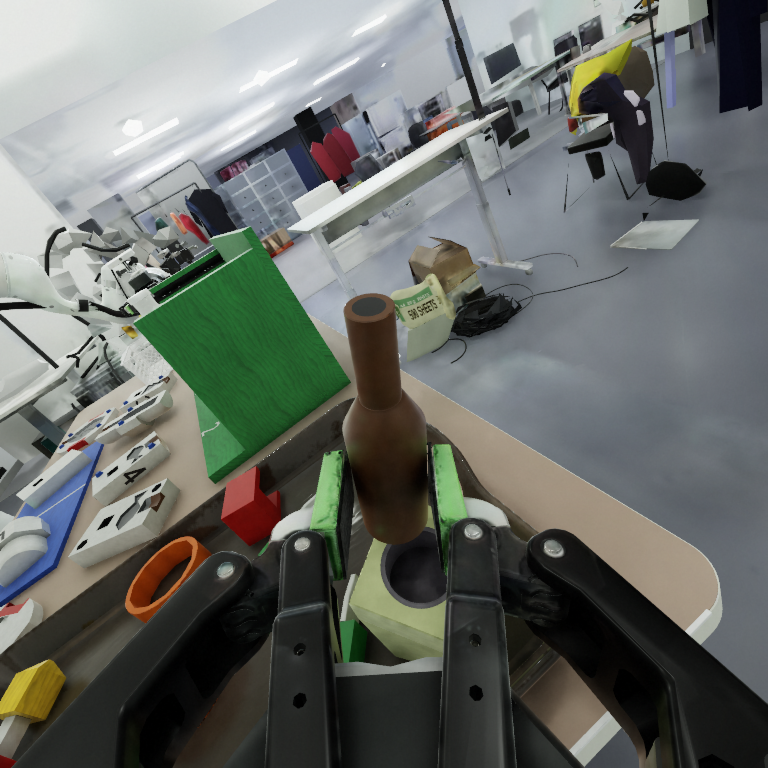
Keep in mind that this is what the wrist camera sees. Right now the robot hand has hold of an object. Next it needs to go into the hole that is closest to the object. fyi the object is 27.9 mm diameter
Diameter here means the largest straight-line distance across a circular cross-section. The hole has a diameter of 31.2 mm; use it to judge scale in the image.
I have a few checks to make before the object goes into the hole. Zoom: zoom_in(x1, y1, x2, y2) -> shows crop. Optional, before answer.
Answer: zoom_in(190, 280, 620, 710)
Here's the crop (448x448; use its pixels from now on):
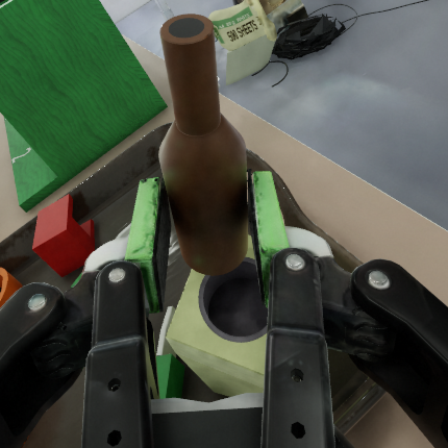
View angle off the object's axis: 30°
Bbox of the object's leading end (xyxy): [180, 213, 248, 276]

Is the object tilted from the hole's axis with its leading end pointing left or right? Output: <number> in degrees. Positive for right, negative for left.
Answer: -2

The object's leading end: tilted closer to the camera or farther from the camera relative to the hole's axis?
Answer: Closer

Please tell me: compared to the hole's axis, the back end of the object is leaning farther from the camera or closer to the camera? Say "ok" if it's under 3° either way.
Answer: Farther

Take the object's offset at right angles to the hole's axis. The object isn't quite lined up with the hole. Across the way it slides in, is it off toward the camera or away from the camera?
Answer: away

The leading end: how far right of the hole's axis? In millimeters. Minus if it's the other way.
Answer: -6.2

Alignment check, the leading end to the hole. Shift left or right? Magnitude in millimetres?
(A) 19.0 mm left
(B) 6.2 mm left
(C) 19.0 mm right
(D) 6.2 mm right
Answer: D
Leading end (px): (214, 243)
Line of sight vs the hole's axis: 19°
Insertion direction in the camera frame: [0.12, 0.66, 0.74]
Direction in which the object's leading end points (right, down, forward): [0.08, 0.73, 0.68]
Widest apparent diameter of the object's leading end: 68 px
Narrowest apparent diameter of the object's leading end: 62 px
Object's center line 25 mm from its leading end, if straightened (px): (207, 213)
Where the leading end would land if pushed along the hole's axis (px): (219, 265)
